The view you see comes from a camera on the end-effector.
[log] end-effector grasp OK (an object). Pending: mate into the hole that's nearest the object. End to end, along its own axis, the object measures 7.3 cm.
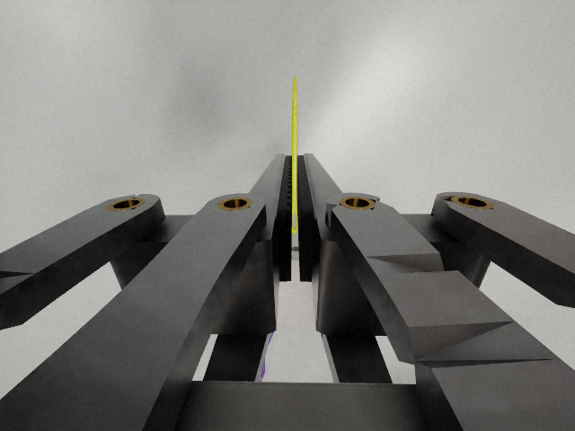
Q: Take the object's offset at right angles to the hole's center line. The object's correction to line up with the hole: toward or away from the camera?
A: Toward

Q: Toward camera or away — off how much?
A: 3.8 mm away from the camera.

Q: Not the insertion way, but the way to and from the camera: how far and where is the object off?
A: 3.8 mm too far from the camera

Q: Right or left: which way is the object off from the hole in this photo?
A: It's off to the left.

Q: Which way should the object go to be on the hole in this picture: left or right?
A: right

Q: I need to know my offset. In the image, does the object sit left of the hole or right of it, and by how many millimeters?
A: Left of it, 2.1 mm

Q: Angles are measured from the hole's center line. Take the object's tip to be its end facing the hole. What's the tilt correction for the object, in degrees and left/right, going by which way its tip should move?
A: 6° left
